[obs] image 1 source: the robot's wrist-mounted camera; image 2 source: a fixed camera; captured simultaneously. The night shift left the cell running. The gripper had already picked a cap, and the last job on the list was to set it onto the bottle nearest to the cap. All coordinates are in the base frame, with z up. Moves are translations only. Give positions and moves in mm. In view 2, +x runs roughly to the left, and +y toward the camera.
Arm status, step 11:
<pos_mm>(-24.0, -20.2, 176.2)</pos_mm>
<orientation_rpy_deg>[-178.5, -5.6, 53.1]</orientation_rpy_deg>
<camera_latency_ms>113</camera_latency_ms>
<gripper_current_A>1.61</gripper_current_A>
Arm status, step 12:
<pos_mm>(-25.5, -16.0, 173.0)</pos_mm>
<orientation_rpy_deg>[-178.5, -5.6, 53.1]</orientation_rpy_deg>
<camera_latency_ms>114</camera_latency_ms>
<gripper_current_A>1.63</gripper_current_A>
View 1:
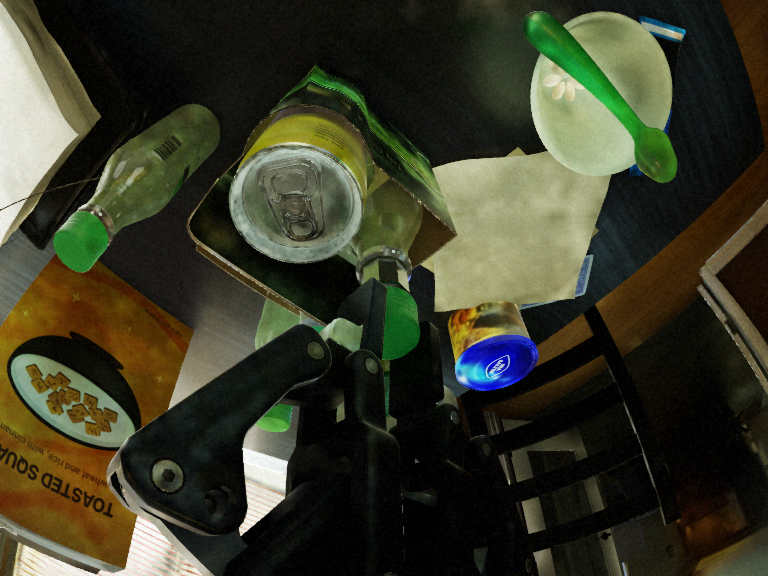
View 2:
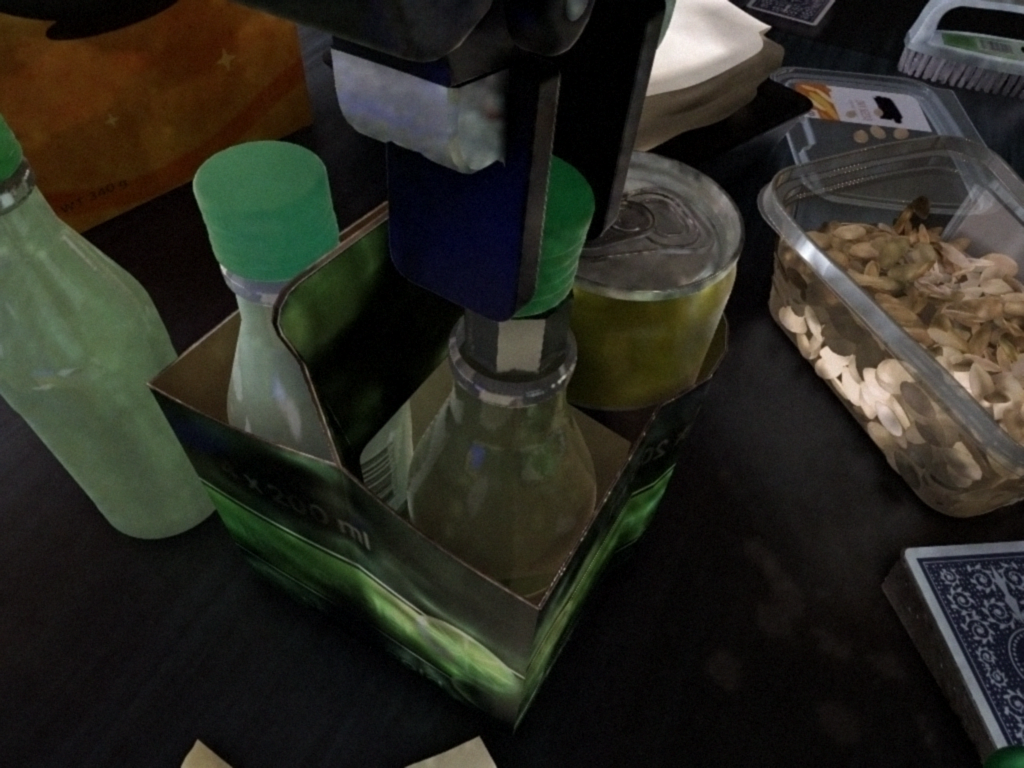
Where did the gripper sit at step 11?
(-24.0, -20.2, 176.2)

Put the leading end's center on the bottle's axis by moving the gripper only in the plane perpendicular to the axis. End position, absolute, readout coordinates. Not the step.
(-29.2, -16.5, 173.0)
